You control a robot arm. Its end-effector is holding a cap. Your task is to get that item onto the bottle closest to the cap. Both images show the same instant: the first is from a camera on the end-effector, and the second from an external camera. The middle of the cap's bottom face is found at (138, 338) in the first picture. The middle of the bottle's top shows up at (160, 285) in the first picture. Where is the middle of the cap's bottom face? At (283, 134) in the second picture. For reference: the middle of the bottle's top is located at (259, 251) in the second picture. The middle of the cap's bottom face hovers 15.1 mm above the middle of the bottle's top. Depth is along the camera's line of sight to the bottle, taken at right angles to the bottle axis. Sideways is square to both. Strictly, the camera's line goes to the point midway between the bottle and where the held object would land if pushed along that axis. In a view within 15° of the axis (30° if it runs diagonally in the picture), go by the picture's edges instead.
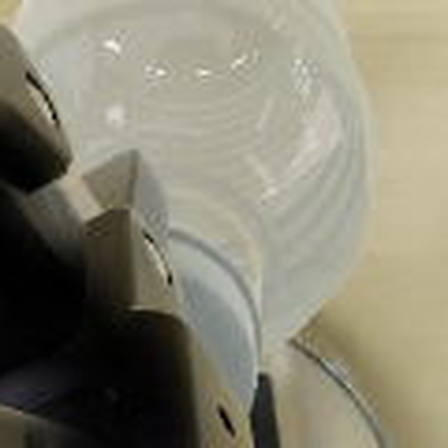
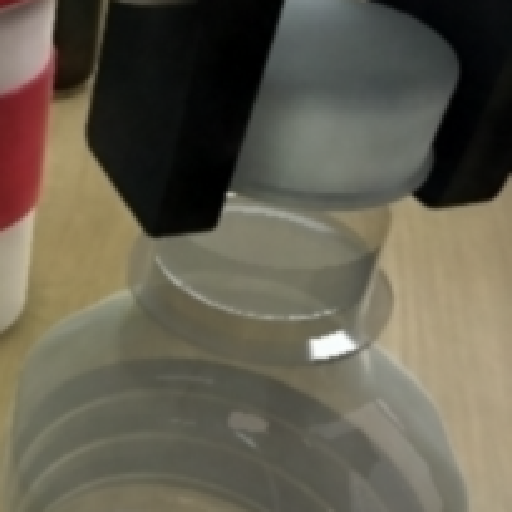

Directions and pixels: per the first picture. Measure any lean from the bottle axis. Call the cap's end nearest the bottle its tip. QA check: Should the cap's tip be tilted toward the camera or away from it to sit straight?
The tip should be tilted 5° toward the camera.

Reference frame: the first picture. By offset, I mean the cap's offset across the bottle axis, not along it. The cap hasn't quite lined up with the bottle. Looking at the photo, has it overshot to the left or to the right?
It has overshot to the left.

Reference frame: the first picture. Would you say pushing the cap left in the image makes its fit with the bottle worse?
Yes
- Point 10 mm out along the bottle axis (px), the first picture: (158, 320)
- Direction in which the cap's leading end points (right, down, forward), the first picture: [0.06, -0.32, 0.95]
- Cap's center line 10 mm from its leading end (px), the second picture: (310, 55)
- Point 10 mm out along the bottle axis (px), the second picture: (274, 182)
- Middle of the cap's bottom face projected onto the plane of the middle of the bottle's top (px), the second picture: (260, 240)
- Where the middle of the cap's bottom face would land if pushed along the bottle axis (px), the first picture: (143, 284)
